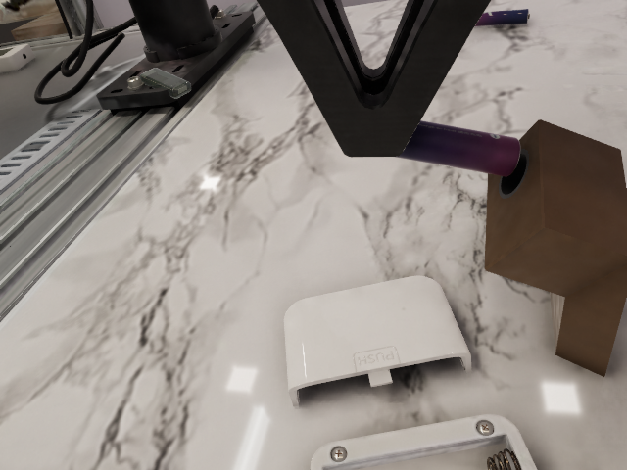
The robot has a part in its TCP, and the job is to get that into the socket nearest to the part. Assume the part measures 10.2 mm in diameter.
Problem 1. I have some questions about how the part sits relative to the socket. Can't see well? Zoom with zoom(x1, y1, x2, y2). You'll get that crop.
zoom(370, 60, 600, 290)
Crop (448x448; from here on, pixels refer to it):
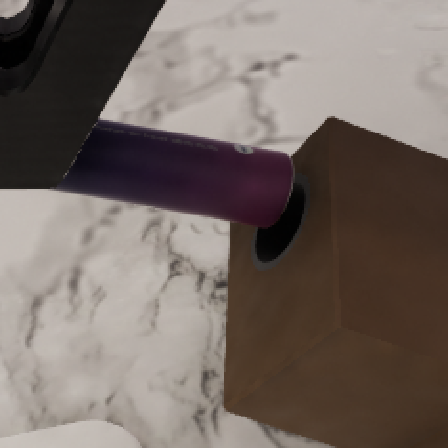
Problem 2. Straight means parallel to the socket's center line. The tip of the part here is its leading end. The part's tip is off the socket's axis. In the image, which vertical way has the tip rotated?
Up
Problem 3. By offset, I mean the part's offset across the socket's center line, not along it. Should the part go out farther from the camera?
Yes
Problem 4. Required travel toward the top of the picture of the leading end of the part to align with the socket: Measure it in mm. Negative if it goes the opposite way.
-4
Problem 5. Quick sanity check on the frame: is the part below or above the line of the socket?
Above
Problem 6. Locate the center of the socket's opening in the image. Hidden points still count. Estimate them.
(279, 222)
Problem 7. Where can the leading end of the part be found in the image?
(279, 191)
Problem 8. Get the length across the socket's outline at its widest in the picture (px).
88
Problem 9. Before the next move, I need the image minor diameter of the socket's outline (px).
37
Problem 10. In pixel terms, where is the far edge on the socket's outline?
(262, 215)
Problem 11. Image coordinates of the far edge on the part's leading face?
(265, 186)
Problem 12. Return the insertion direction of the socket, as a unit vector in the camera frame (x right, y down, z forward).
[0.95, 0.31, 0.11]
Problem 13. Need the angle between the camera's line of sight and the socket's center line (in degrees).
65
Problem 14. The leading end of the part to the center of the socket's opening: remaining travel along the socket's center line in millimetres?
3 mm
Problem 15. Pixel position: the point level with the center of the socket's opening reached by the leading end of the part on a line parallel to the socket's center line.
(300, 198)
